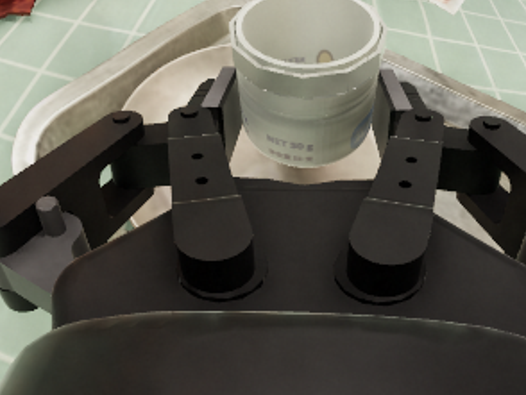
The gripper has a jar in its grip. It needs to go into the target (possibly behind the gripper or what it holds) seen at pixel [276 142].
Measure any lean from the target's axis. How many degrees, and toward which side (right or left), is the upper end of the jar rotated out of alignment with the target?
9.9° to the left
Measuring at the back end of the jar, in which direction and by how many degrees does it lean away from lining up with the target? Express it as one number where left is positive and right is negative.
+9.9°
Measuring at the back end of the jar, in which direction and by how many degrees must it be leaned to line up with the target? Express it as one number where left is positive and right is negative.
-9.9°
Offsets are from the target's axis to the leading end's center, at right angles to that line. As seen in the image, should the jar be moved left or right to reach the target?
Left
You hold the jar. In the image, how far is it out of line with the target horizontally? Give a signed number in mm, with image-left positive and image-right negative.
-10.2 mm
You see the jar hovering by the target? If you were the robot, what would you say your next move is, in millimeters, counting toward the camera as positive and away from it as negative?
-5.5 mm
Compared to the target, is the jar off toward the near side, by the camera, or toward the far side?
Toward the near side, 5.5 mm.
